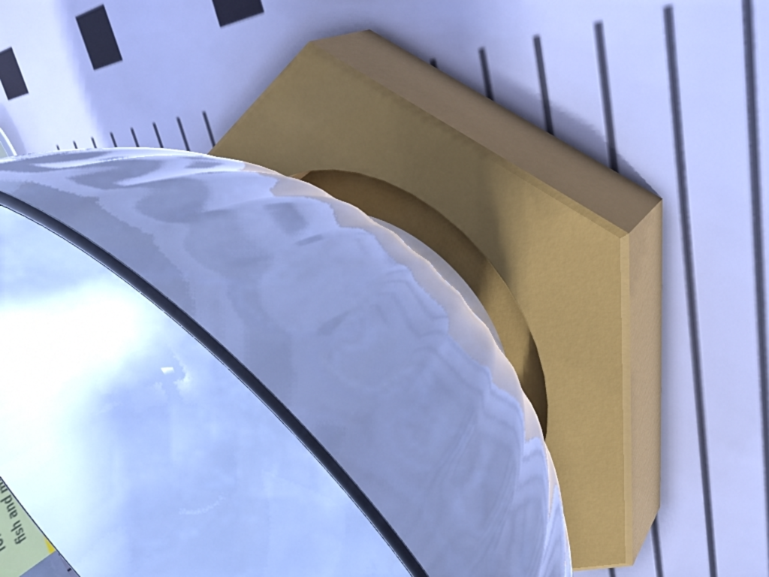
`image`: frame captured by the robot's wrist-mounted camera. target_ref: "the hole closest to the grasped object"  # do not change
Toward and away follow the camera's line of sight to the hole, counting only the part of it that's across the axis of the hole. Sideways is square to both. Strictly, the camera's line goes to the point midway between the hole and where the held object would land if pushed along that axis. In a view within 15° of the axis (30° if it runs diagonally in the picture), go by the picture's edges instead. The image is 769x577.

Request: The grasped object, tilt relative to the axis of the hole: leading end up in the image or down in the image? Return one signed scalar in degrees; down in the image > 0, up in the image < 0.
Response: -5

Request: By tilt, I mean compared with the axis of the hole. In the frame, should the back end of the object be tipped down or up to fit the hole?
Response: up

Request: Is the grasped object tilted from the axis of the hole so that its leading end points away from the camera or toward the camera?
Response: Toward

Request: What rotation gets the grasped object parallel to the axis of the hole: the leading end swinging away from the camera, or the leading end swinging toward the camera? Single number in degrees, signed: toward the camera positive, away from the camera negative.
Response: -6
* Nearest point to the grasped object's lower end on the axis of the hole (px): (345, 374)
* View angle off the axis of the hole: 49°
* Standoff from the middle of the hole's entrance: 0.006 m
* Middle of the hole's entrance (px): (363, 360)
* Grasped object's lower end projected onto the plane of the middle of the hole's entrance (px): (399, 324)

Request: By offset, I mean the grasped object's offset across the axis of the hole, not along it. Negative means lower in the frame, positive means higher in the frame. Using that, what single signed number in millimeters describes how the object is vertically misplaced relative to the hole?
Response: +1 mm

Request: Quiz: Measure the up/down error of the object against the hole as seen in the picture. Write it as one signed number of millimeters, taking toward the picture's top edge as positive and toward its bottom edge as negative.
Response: +1 mm

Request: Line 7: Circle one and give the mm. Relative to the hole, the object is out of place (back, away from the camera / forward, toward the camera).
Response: Forward, toward the camera, 15 mm

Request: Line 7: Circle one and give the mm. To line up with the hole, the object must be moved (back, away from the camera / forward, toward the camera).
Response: Back, away from the camera, 15 mm
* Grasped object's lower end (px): (381, 338)
